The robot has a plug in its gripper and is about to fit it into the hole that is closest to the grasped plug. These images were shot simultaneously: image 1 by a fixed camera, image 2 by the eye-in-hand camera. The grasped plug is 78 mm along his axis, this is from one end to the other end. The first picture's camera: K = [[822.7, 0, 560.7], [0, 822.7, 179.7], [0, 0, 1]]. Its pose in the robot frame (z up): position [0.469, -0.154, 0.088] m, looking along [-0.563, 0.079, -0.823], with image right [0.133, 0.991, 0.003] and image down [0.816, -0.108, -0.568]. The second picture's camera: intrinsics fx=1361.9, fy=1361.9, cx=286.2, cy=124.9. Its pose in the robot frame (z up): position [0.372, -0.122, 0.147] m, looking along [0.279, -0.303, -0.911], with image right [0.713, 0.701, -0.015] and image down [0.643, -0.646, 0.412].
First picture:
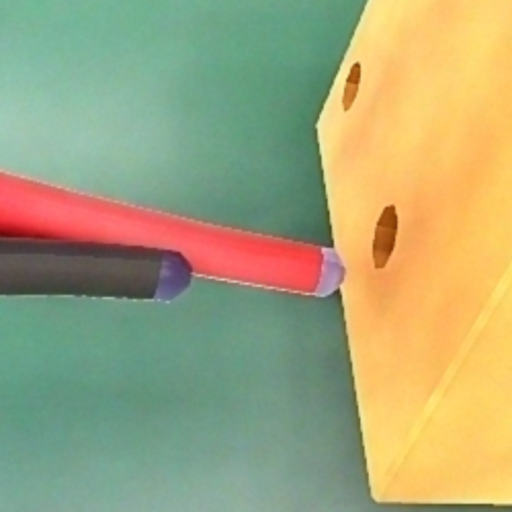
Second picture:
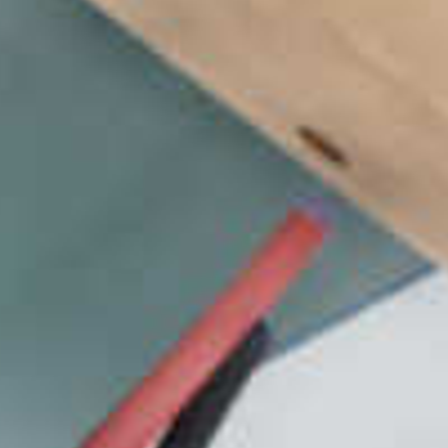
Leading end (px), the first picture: (343, 274)
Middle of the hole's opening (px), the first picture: (384, 236)
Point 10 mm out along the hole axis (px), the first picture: (295, 219)
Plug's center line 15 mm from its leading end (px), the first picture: (194, 254)
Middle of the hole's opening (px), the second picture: (323, 147)
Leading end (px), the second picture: (325, 200)
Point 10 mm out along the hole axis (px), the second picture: (269, 216)
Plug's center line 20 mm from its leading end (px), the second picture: (219, 342)
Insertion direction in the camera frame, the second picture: [0.60, -0.77, 0.24]
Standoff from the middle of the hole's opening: 4.0 mm
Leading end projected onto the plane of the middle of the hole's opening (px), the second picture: (346, 172)
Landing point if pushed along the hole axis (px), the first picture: (378, 280)

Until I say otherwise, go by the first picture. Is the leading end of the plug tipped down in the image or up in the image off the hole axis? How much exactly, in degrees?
1 degree up

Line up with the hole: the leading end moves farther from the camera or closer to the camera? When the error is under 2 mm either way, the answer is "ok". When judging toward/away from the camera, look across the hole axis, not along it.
ok

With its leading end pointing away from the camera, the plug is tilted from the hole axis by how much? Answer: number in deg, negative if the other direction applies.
0

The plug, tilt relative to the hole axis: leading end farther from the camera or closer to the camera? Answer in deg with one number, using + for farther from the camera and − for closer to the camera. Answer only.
0

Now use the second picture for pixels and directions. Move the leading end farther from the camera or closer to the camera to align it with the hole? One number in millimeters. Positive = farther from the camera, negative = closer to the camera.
-3.2

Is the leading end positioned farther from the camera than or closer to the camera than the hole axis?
Farther
